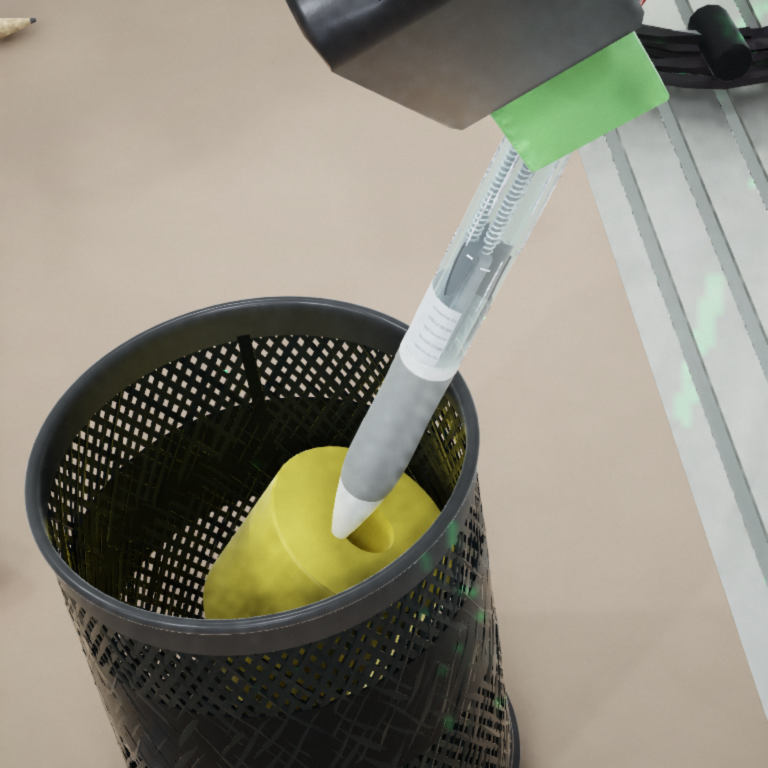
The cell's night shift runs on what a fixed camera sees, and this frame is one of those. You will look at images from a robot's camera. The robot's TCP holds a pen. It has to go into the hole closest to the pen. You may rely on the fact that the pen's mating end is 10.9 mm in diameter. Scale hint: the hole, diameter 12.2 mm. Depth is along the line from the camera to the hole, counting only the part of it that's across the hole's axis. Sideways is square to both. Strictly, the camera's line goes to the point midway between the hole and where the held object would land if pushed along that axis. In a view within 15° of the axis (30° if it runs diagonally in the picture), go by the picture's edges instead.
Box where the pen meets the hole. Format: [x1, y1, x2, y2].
[210, 350, 460, 600]
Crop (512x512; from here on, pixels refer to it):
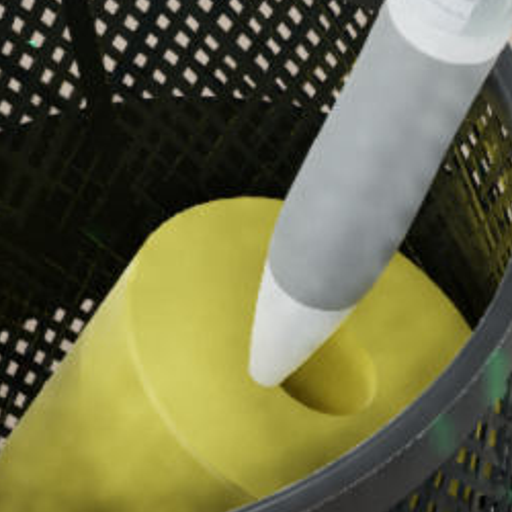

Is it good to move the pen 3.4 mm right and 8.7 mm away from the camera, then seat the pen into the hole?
No. Swing the pen's tail end 7 deg right and 6 deg away from the camera, pivoting on its leading end. Then make that move, and guide it straight in.

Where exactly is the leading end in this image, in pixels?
[265, 373]

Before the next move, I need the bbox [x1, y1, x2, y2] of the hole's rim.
[261, 310, 377, 415]

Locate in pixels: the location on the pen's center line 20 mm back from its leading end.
[333, 240]

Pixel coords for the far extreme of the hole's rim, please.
[346, 328]

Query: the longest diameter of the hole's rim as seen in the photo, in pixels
129

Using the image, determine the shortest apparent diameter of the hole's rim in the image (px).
87

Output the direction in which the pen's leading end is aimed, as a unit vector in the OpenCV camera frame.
[-0.32, 0.64, 0.70]

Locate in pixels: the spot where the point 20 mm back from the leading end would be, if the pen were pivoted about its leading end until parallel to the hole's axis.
[364, 243]

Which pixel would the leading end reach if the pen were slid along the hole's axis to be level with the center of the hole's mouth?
[252, 390]
